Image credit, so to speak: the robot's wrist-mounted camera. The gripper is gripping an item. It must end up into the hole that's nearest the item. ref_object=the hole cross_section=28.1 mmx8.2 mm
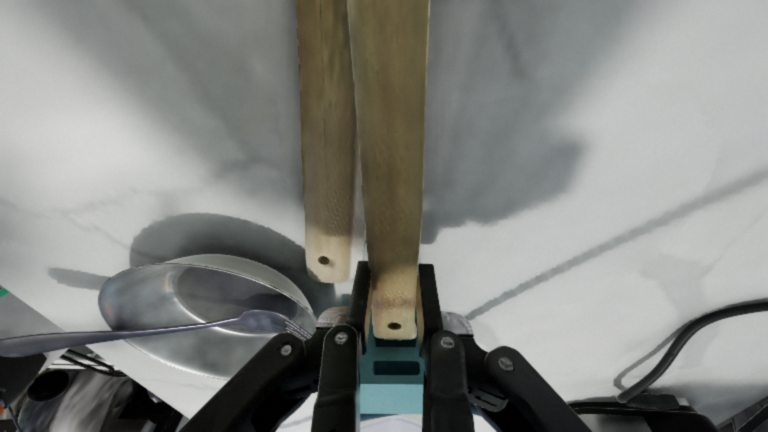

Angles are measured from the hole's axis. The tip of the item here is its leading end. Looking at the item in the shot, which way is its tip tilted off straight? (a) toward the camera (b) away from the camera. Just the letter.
b
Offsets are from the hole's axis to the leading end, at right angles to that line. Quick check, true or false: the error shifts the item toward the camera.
False
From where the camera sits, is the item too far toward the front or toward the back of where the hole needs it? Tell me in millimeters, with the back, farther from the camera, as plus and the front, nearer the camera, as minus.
+1.7 mm
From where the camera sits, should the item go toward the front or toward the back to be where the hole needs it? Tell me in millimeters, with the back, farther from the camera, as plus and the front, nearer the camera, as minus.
-1.7 mm
